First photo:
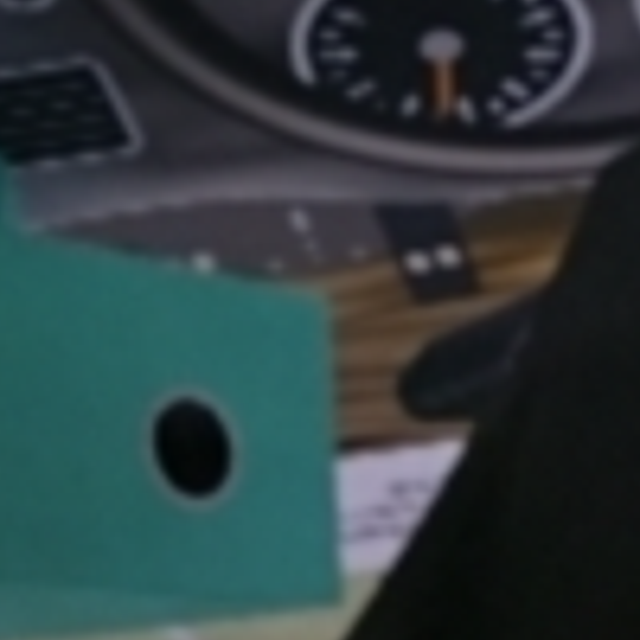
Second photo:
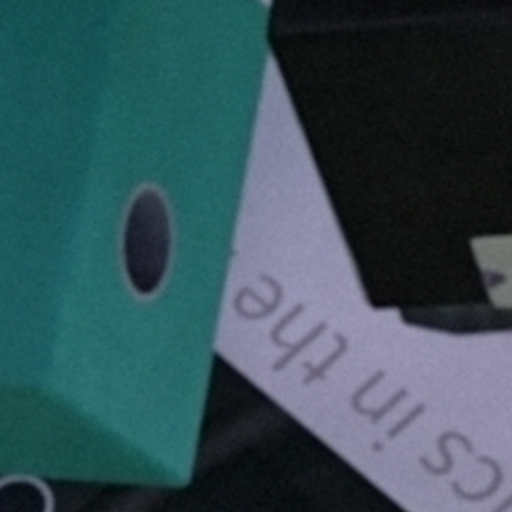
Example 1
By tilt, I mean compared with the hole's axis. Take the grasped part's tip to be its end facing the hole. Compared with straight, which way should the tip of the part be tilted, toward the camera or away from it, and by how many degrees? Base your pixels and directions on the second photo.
Away from the camera, 7°

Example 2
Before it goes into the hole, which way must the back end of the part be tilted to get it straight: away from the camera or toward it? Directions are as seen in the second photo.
The back end must be tilted 7° toward the camera.

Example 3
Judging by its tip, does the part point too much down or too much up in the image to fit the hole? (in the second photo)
down

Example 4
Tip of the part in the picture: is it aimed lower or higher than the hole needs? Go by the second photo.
lower

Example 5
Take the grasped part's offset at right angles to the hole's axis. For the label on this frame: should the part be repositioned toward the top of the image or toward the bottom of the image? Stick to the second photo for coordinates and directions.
Top

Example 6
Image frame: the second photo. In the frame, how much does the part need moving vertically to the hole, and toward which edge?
2.9 mm, toward the top edge

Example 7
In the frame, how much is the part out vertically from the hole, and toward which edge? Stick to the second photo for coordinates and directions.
2.9 mm, toward the bottom edge
